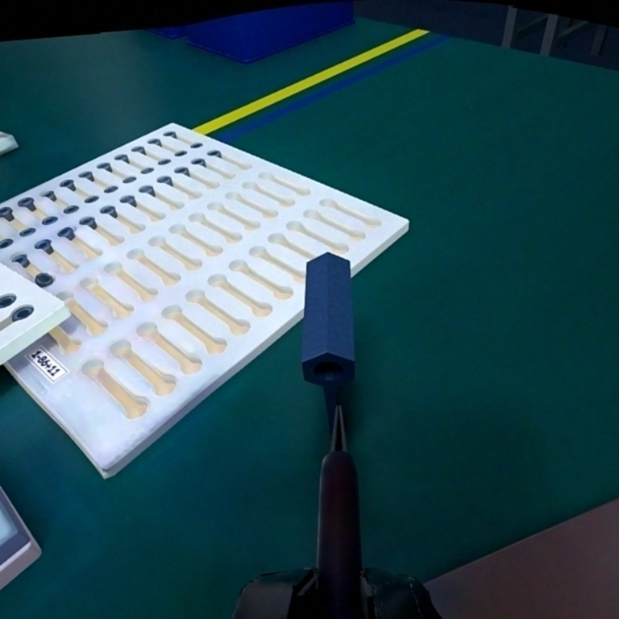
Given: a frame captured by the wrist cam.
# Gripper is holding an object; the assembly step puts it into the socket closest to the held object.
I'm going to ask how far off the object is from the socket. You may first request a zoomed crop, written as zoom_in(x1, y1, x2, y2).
zoom_in(280, 340, 460, 520)
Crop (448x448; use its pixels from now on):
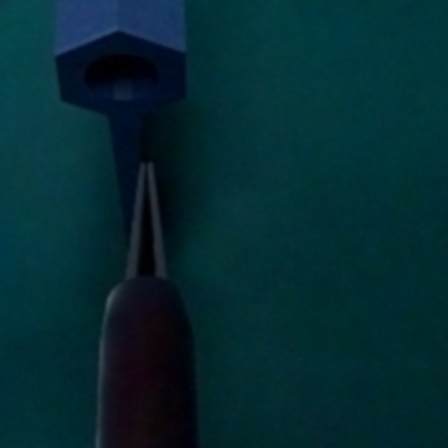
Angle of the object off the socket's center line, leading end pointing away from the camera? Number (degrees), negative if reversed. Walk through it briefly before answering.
If it were straight, the object would be seen about 56° from end-on
It's seen about 36° from end-on
Its back end leans 56 - 36 = 20° closer to the camera, so its leading end points farther from the camera
Answer: 20
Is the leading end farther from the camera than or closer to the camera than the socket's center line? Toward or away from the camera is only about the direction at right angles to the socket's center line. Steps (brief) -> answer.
Leading end at (146, 165), socket at (121, 77)
Gap along the axis ≈ 13.2 mm
Pushed straight in, it lands at (145, 74)
Its miss has a component of 3.1 px closer to the camera
Scale that way ≈ 5.04 px/mm
Offset = 3.1 / 5.04 = 0.6 mm
Answer: closer
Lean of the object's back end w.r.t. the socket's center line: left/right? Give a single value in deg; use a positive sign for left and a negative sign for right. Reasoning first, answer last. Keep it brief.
Leading end at (146, 165)
30 mm back along its center line: (147, 360)
If it were straight, that would be at (150, 424)
The difference has a component of 3.6 px left
At about 10.43 px/mm, that's 3.6 / 10.43 = 0.3 mm
Its back end leans asin(0.3 / 30) = 1° that way, so its leading end points right
Answer: 1
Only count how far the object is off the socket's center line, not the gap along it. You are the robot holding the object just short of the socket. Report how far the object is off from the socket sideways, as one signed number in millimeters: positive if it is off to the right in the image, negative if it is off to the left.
+3.0 mm
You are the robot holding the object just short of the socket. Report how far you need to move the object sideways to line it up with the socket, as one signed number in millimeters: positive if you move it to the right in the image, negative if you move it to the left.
-3.0 mm
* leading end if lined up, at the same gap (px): (121, 168)
